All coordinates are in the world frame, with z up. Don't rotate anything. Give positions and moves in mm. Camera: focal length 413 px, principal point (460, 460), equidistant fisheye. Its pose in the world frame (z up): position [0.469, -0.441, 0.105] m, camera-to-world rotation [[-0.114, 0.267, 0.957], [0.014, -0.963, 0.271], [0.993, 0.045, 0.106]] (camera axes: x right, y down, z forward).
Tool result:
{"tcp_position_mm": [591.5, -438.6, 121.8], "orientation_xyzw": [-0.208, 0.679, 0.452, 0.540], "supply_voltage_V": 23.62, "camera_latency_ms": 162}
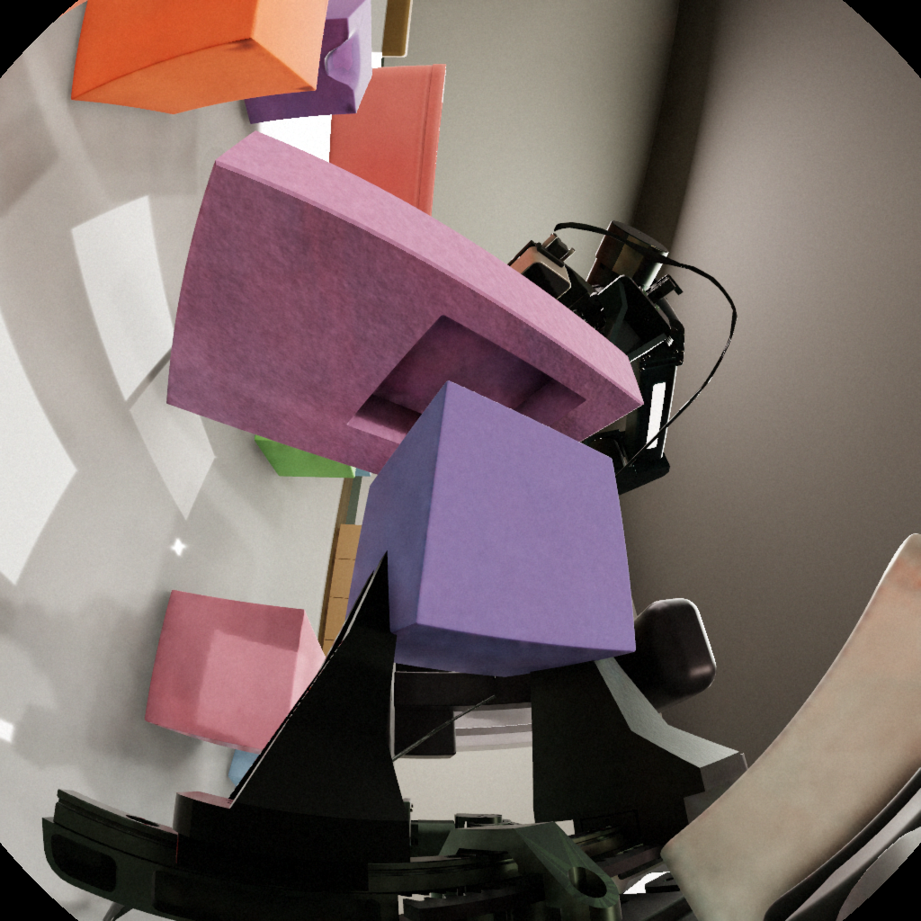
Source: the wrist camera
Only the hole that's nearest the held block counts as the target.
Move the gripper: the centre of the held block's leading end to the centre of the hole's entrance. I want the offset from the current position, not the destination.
[8.2, 24.5, -6.1]
